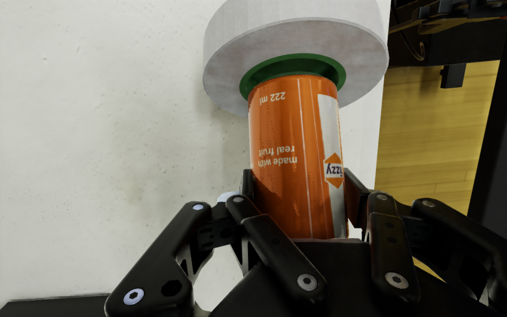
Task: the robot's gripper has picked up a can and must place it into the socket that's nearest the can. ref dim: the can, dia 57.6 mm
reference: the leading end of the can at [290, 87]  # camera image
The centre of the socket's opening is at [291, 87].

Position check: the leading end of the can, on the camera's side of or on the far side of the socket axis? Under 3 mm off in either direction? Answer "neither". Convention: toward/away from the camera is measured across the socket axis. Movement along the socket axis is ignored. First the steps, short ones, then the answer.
Leading end at [290, 87], socket at [291, 87]
Gap along the axis ≈ 3.5 mm
Pushed straight in, it lands at [290, 82]
Its miss has a component of 4.9 px towards the camera
Scale that way ≈ 0.77 px/mm
Offset = 4.9 / 0.77 = 6.4 mm
Answer: Camera's side
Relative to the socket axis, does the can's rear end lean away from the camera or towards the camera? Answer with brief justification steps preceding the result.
If it were straight, the can would be seen about 60° from end-on
It's seen about 68° from end-on
Its rear end leans 68 - 60 = 8° away from the camera, so its leading end points towards the camera
Answer: Away
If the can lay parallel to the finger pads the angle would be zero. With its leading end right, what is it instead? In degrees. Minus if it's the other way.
-2
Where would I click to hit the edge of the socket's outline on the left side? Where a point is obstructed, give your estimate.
[246, 92]
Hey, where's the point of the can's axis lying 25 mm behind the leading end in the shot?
[292, 123]
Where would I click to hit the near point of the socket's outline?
[289, 59]
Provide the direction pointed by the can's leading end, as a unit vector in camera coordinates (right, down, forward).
[-0.04, -0.99, 0.11]
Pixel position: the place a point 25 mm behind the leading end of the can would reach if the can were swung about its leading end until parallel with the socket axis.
[293, 122]
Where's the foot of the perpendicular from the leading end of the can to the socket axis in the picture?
[291, 91]
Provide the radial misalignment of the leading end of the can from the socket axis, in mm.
6.4
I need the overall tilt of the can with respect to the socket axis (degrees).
8
